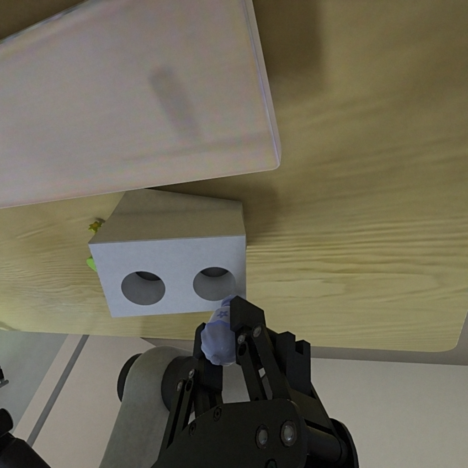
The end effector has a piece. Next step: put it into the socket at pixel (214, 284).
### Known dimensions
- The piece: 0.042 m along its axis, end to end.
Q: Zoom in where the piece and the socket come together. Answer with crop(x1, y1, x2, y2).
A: crop(180, 240, 340, 400)
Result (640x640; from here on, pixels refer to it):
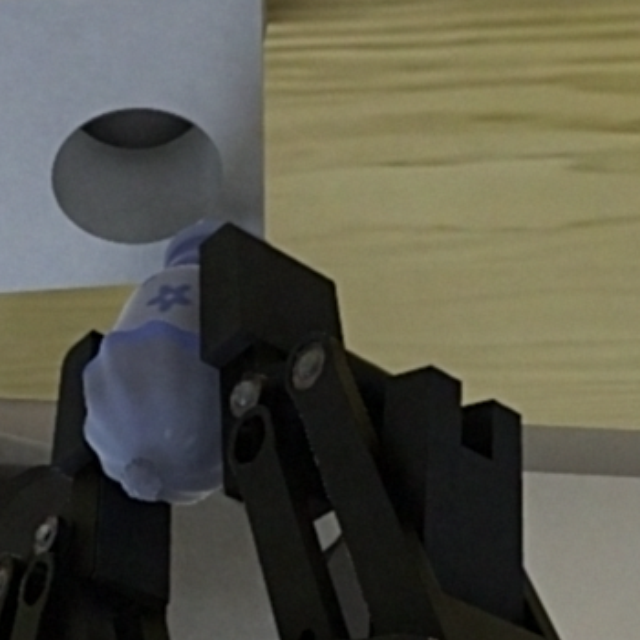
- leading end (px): [226, 276]
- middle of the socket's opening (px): [137, 178]
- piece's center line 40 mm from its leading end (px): [140, 479]
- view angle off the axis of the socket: 38.4°
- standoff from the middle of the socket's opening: 11.7 mm
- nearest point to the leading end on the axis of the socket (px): [137, 229]
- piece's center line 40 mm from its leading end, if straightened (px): [251, 516]
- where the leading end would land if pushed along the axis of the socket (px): [221, 224]
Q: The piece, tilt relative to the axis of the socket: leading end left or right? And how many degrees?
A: right, 18.6°
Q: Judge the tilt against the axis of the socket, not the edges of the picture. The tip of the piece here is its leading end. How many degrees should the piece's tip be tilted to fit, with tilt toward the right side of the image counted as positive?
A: -18.6°
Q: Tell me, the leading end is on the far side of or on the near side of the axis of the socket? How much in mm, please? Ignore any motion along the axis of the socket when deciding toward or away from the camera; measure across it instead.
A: far side, 10.2 mm
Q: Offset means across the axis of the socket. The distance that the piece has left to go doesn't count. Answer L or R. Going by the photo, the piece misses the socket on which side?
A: R
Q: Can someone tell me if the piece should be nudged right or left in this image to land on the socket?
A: It should be nudged left.
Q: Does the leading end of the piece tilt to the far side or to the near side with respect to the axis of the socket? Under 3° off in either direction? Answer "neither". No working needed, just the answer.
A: far side
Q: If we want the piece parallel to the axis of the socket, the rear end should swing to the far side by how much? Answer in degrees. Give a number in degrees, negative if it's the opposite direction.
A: 7.4
